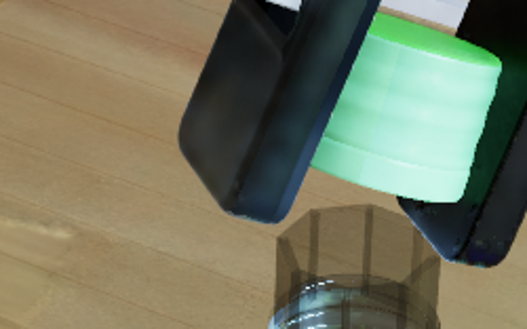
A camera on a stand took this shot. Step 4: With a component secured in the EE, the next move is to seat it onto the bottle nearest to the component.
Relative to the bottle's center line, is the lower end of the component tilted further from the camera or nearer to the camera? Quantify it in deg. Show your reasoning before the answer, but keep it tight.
If it were straight, the component would be seen about 58° from end-on
It's seen about 81° from end-on
Its tail end leans 81 - 58 = 23° further from the camera, so its lower end points nearer to the camera
So: 23° nearer

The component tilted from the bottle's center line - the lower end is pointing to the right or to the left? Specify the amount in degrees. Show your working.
Lower end at (360, 167)
10 mm back along its center line: (385, 90)
If it were straight, that would be at (364, 97)
The difference has a component of 20.5 px to the right
At about 8.28 px/mm, that's 20.5 / 8.28 = 2.5 mm
Its tail end leans asin(2.5 / 10) = 14° that way, so its lower end points to the left
So: 14° left
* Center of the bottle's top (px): (358, 247)
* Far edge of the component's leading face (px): (351, 148)
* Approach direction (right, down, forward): [-0.06, 0.84, 0.55]
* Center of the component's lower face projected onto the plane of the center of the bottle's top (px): (356, 248)
